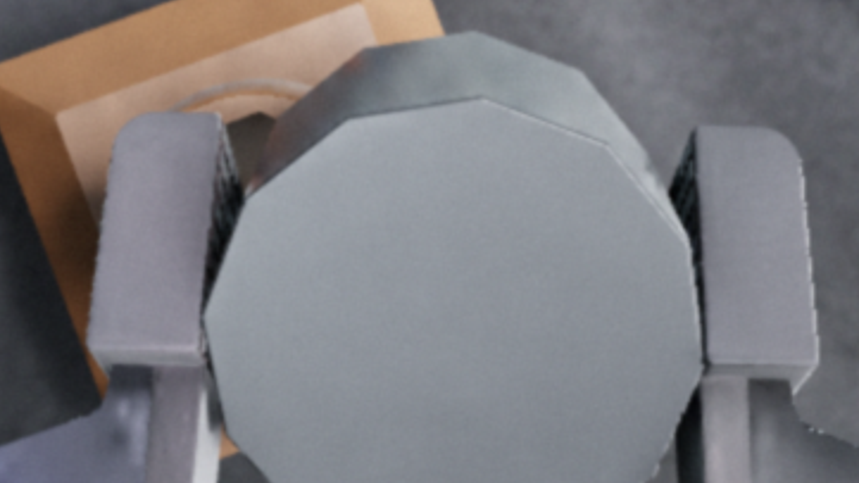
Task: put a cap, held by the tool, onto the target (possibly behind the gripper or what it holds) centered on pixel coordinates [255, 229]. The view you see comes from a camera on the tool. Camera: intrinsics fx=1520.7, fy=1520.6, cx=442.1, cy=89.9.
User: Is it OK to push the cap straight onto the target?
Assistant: Not yet. Tilt the cap's back end 4° to the right and 13° toward the top of the picture, pivoting on its leading end. Move the cap 16.6 mm to the left. Then push it straight on.
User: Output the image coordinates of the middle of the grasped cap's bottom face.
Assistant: (451, 236)
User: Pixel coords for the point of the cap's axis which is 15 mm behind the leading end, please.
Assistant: (453, 304)
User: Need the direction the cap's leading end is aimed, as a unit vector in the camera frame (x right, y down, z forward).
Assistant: [0.00, -0.24, 0.97]
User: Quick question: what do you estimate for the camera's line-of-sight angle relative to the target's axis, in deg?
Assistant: 7
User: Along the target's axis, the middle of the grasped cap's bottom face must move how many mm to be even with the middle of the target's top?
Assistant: Hard to tell when looking along the axis: about 0 to 14 mm. A side view would settle it.
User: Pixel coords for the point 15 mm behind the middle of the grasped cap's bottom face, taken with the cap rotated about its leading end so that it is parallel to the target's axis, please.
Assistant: (466, 259)
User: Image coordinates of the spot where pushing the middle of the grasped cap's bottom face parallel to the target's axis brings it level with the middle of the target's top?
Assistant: (446, 227)
